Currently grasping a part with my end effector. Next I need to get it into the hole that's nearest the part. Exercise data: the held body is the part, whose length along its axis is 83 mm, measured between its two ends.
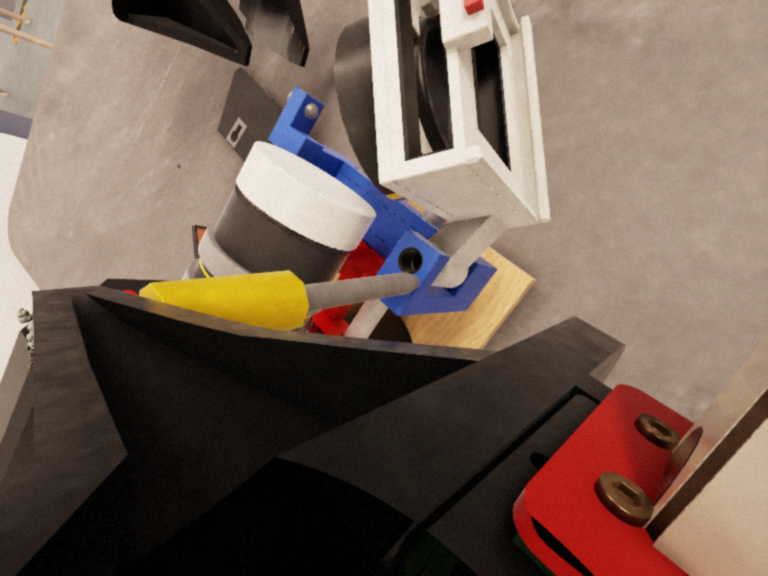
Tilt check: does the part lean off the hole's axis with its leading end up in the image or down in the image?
Up

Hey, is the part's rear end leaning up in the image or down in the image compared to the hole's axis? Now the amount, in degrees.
Down, 8°

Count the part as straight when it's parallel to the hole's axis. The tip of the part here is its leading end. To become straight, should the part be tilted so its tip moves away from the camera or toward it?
It should be tilted so its tip moves away from the camera.

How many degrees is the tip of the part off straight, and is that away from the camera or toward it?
11°, toward the camera

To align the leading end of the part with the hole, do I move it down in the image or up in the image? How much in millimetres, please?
Up, 6.7 mm

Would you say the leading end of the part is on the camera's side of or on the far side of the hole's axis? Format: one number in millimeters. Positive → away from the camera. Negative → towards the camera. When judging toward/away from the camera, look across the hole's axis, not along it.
-3.5

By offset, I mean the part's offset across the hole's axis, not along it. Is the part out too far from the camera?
No
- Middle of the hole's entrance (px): (410, 260)
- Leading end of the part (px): (415, 281)
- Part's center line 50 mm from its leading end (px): (293, 300)
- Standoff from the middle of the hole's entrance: 1.5 mm
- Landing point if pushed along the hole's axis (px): (417, 281)
